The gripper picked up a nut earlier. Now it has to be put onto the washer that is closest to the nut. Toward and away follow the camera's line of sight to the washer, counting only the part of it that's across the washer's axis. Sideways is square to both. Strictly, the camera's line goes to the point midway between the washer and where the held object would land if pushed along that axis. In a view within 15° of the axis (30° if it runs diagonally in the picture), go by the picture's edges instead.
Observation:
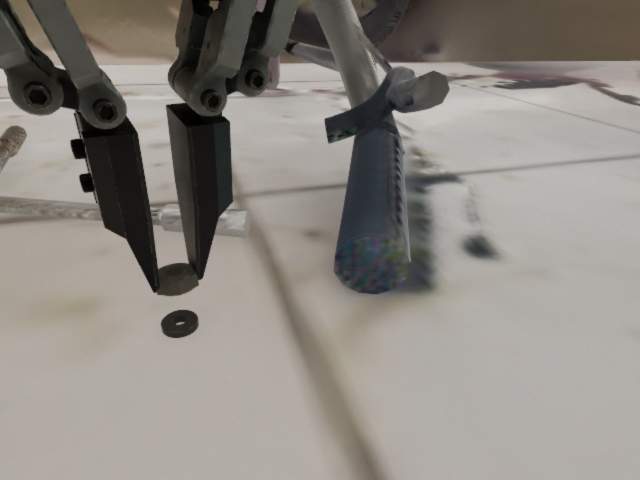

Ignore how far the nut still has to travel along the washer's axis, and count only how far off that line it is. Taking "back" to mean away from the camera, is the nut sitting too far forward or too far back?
too far back
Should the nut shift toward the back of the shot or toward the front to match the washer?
Toward the front
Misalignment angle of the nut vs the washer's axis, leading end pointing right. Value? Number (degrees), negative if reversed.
2
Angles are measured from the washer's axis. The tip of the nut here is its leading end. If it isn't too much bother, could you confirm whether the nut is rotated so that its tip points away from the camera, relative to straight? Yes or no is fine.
No
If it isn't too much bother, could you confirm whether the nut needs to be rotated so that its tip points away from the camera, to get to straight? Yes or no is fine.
Yes
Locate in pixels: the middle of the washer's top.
[179, 320]
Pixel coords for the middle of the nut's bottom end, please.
[177, 287]
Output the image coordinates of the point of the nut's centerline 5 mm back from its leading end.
[174, 274]
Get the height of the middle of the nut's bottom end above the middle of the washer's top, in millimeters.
12.4 mm
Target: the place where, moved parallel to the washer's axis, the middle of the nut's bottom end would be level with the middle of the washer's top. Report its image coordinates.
[181, 314]
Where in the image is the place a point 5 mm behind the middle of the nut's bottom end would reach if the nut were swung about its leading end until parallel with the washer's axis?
[175, 275]
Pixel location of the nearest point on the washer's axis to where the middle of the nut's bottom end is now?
[175, 292]
